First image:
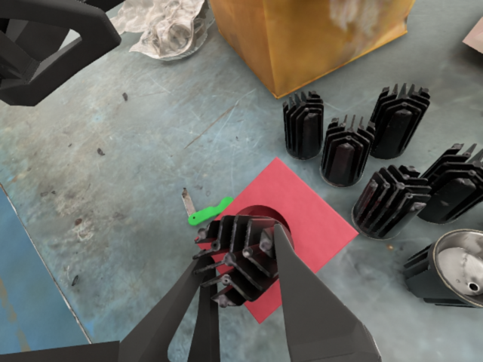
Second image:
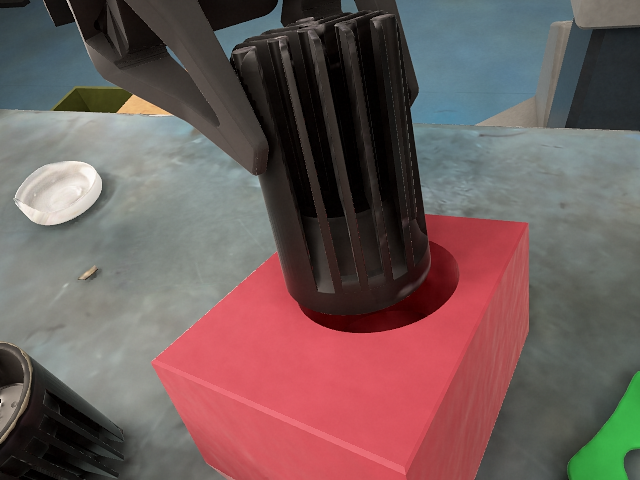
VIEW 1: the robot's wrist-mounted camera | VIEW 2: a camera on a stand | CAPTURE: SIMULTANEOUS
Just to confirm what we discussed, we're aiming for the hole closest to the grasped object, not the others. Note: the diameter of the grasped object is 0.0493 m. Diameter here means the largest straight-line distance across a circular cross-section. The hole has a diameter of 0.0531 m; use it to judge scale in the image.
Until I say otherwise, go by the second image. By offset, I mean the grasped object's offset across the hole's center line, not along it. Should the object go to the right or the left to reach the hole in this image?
The right

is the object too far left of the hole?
yes

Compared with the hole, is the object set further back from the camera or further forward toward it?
Further back

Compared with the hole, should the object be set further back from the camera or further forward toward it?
Further forward

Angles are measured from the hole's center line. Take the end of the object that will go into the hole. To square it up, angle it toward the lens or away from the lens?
Toward the lens

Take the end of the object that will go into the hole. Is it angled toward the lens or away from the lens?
Away from the lens

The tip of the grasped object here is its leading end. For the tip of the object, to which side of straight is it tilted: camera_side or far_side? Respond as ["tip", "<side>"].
["tip", "far_side"]
